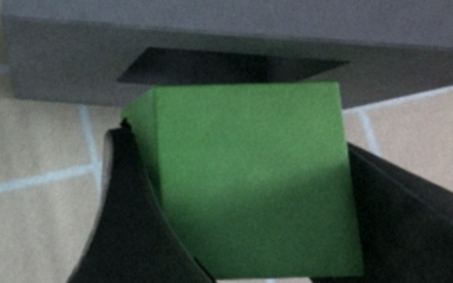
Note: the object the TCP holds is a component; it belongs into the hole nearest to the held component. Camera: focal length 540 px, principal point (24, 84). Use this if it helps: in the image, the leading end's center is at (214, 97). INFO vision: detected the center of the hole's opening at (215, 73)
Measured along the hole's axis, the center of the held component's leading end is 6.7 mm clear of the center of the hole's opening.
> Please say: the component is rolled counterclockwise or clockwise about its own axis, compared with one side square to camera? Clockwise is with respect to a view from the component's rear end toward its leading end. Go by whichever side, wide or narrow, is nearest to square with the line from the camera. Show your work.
Across its leading end, its midline runs from (132, 99) to (295, 95)
Square to the camera, that would run from (132, 103) to (304, 90)
So it's rolled about 19° clockwise
Answer: clockwise
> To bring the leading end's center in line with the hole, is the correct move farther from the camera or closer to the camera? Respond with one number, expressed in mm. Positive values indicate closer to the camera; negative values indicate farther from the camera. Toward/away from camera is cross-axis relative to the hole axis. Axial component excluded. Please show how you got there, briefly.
Leading end at (214, 97), hole at (215, 73)
Gap along the axis ≈ 6.7 mm
Pushed straight in, it lands at (214, 66)
Its miss has a component of 6.8 px closer to the camera
Scale that way ≈ 0.97 px/mm
Offset = 6.8 / 0.97 = 7.0 mm
Answer: -7.0
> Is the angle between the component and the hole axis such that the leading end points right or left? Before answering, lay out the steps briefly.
Leading end at (214, 97)
30 mm back along its center line: (227, 243)
If it were straight, that would be at (211, 243)
The difference has a component of 15.9 px right
At about 5.26 px/mm, that's 15.9 / 5.26 = 3.0 mm
Its rear end leans asin(3.0 / 30) = 6° that way, so its leading end points left
Answer: left
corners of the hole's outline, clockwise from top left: (146, 46), (353, 61), (266, 93), (114, 82)
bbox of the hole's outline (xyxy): [114, 46, 353, 93]
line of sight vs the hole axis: 78°
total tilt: 6°
